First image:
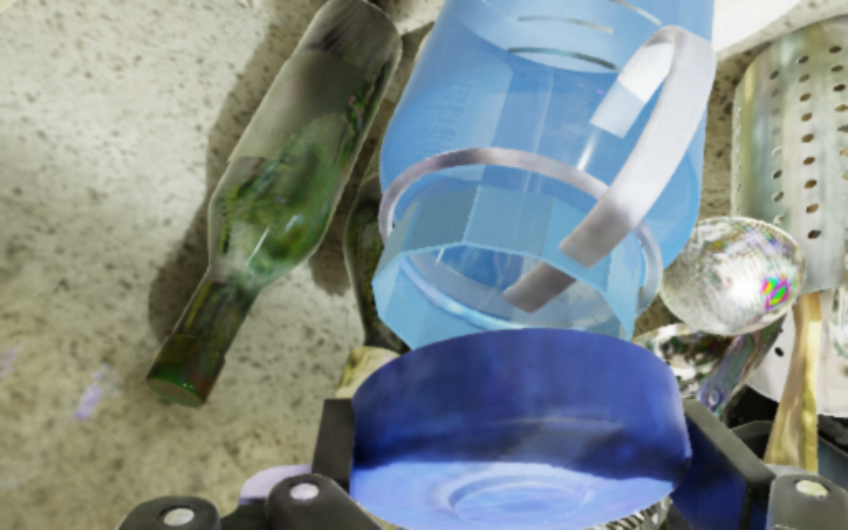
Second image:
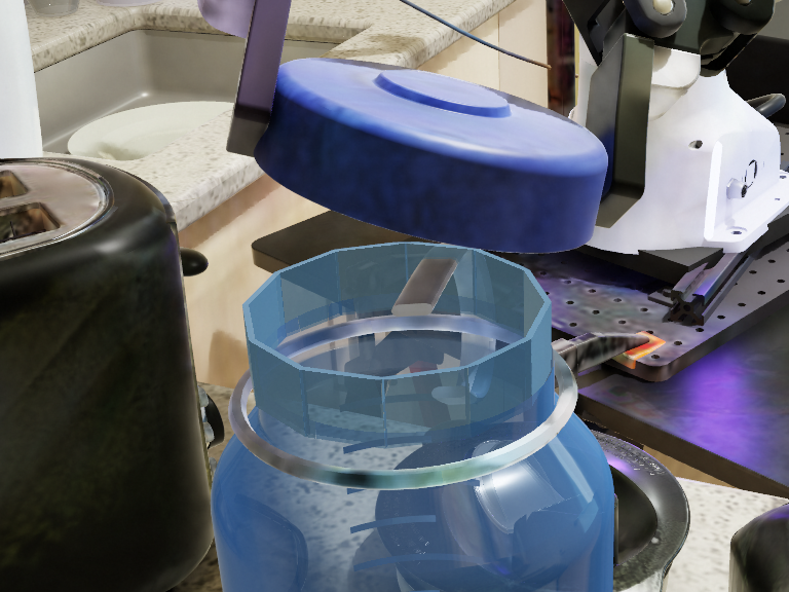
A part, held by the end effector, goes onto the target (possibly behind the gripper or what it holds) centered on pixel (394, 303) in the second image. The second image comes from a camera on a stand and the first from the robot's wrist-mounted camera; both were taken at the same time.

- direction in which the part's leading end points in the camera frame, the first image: [-0.02, -0.80, 0.60]
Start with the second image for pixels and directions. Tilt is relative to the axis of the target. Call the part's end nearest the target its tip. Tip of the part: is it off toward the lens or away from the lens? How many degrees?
Toward the lens, 4.3°
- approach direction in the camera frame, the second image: [0.05, 0.90, 0.44]
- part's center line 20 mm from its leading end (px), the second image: [445, 103]
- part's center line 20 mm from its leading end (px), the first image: [521, 492]
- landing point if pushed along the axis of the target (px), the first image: [529, 322]
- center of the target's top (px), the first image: [495, 324]
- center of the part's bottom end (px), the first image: [512, 405]
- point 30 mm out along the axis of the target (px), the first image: [469, 433]
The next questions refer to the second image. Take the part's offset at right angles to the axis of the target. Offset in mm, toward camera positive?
-5.9 mm
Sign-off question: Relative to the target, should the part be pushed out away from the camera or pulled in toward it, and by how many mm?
In toward the camera, 5.9 mm
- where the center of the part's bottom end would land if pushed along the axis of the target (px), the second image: [427, 289]
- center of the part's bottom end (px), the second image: [423, 193]
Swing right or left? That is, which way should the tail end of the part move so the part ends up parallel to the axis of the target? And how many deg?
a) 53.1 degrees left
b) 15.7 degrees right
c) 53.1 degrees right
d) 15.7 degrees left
d
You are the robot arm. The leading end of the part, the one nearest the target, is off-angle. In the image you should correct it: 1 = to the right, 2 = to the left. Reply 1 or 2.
1
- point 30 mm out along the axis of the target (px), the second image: [386, 173]
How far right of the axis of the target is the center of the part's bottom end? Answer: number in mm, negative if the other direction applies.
7.5
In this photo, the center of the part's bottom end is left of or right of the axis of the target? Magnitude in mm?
right, 7.5 mm
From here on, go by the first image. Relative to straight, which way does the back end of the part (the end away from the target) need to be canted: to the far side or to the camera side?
Far side
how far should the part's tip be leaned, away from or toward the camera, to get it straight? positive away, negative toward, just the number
-2.5°
